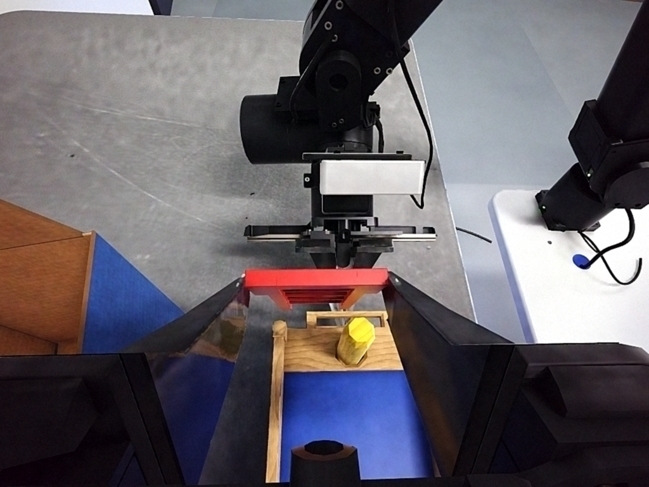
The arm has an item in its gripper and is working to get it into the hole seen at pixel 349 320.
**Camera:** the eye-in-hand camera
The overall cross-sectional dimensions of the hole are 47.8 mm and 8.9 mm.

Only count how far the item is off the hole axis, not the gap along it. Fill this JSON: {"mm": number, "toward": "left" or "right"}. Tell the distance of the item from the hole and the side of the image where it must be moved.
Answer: {"mm": 25.8, "toward": "right"}
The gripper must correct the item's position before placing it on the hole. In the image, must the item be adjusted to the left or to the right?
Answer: To the right
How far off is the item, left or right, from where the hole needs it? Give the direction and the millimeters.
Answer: 25.8 mm left
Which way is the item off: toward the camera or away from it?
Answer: Away from the camera, 2.8 mm.
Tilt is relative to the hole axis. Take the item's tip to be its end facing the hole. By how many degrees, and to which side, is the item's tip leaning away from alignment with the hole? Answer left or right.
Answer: 2 degrees, left
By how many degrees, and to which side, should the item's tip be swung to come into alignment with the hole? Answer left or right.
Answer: 2 degrees, right
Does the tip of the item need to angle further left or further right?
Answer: Further right
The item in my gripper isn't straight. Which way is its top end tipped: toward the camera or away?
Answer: Toward the camera.
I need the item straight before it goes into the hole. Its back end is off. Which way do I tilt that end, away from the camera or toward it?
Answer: Away from the camera.
